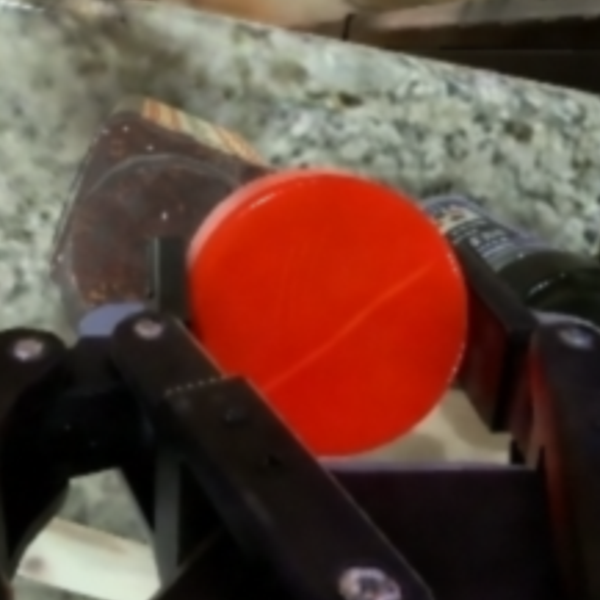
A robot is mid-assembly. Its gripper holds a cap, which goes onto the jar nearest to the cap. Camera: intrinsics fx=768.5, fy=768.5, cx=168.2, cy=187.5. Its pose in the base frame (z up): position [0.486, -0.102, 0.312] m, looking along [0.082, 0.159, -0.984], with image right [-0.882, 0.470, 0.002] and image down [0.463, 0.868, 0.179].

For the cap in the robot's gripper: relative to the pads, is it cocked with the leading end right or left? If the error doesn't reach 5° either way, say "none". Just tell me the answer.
none

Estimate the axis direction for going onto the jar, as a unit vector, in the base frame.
[0.00, 0.00, -1.00]

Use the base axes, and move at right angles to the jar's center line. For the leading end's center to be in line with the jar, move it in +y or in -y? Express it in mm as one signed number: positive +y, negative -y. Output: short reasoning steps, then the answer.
Move right ≈ -28.3 mm, along [-0.98, 0.20, 0.00]
Move away from the camera ≈ -9.9 mm, along [0.20, 0.98, 0.00]
y: -28.3 × 0.2 + -9.9 × 0.98 = -15.4 mm
Answer: -15.4

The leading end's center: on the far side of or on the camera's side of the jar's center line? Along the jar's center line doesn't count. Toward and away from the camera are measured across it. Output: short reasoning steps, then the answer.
Leading end at [305, 296], jar at [169, 281]
Gap along the axis ≈ 5.9 mm
Pushed straight on, it lands at [301, 288]
Its miss has a component of 42.1 px away from the camera
Scale that way ≈ 4.25 px/mm
Offset = 42.1 / 4.25 = 9.9 mm
Answer: far side

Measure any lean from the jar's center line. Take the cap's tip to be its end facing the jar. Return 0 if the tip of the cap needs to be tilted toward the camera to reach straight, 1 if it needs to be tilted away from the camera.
0

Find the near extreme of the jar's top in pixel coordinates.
[136, 175]

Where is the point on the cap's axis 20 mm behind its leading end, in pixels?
[324, 318]

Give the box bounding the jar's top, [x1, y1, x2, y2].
[58, 172, 280, 386]

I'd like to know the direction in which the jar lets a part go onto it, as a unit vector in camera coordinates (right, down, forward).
[0.00, -0.18, 0.98]
